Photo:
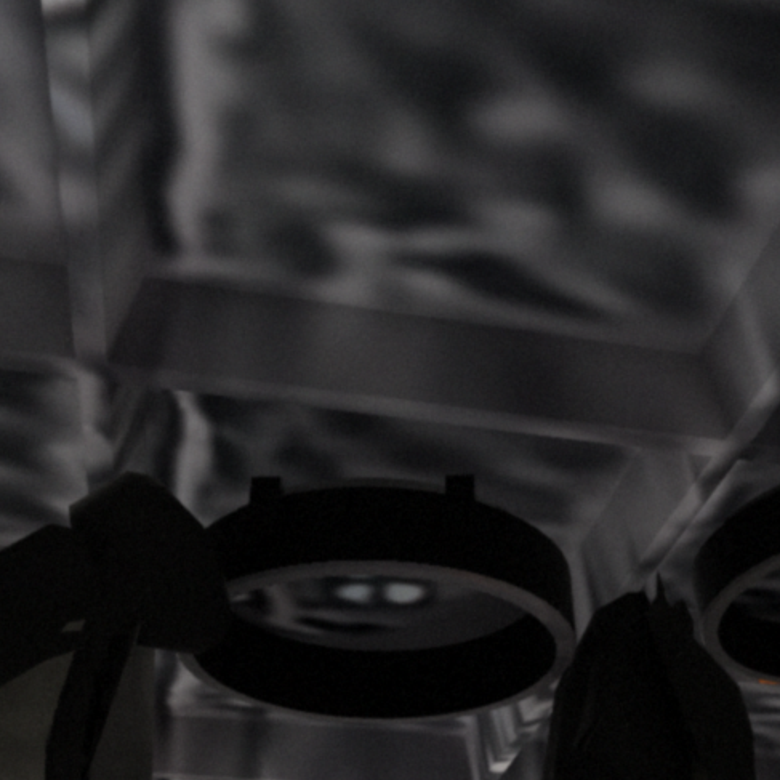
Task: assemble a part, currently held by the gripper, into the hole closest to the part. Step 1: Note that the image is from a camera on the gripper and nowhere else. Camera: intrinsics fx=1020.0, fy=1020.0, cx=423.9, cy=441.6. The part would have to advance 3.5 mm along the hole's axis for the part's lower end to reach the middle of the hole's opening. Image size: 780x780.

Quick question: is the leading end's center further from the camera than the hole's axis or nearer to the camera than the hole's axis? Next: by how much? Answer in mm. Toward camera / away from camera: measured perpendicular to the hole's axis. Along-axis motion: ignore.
nearer, 2.7 mm

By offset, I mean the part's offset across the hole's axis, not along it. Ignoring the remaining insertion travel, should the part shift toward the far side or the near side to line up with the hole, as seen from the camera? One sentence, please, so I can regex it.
It should shift toward the far side.

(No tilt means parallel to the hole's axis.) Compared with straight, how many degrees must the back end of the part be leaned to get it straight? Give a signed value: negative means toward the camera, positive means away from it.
-3°

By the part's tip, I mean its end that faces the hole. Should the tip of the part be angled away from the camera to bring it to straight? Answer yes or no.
yes

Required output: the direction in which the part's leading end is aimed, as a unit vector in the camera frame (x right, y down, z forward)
[0.00, -0.83, 0.56]

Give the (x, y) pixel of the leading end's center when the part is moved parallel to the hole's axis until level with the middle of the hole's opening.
(378, 541)
